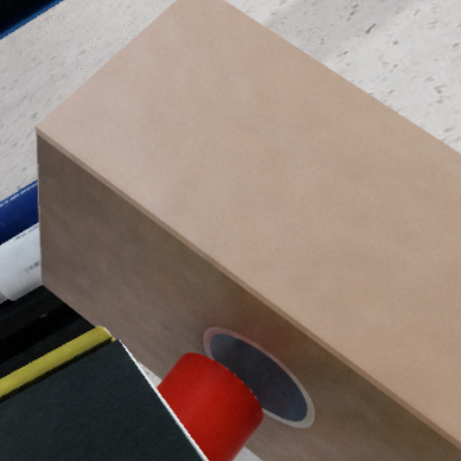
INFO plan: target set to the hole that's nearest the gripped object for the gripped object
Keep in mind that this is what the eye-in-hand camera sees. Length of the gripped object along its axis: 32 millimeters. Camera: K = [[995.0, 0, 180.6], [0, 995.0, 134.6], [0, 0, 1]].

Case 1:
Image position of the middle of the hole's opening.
[257, 378]
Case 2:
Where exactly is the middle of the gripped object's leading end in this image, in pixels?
[222, 388]
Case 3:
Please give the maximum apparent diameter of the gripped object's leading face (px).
103 px
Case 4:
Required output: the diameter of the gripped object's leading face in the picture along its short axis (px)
37 px
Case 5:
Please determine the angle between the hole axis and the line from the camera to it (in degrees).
68°
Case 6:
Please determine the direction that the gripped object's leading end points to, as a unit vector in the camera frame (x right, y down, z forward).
[0.60, -0.62, 0.50]
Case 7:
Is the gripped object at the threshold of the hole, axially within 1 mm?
No
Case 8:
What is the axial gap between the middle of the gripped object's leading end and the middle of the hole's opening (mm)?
3.8 mm
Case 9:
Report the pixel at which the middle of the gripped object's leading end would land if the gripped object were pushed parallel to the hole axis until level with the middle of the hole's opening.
[236, 369]
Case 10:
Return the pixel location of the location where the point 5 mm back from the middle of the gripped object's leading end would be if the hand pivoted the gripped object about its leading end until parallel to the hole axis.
[202, 412]
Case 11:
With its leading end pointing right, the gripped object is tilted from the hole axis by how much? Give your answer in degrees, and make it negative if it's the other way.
-1
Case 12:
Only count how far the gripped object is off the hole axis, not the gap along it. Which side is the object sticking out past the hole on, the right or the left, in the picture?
left
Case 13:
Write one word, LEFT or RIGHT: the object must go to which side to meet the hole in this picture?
RIGHT
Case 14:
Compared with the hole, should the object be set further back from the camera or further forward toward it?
Further forward
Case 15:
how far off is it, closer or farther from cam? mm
farther, 2.8 mm
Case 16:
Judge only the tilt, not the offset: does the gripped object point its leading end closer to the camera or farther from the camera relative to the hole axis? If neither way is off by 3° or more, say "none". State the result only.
none
